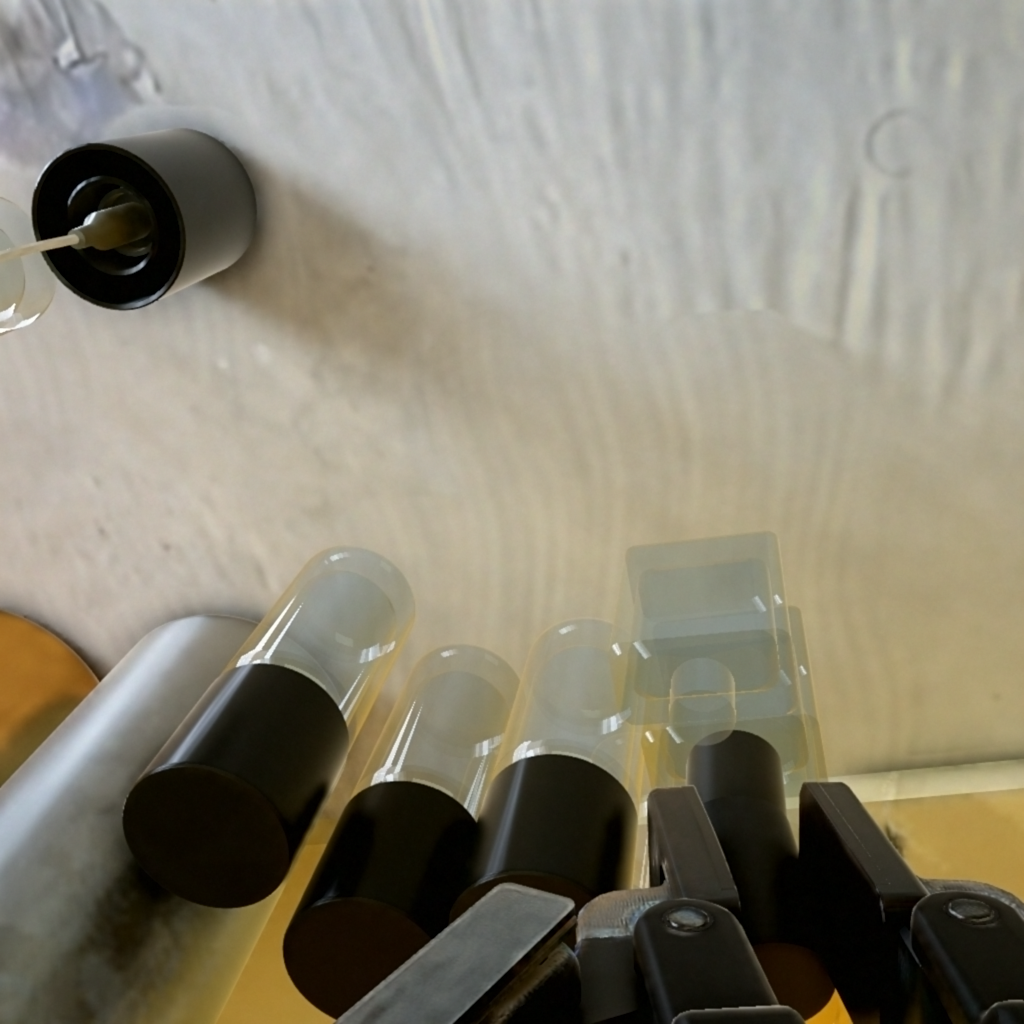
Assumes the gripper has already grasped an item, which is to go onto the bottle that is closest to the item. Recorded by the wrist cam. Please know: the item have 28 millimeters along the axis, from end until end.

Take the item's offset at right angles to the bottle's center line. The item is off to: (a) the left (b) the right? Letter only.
b

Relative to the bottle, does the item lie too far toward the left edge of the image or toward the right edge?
It lies too far toward the right edge.

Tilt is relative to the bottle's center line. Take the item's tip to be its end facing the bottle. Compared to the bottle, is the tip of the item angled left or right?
Left.

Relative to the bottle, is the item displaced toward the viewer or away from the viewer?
Away from the viewer

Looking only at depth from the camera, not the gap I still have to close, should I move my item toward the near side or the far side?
Toward the near side.

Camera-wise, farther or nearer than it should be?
Farther

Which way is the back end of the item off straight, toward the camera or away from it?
Away from the camera, by 7°.
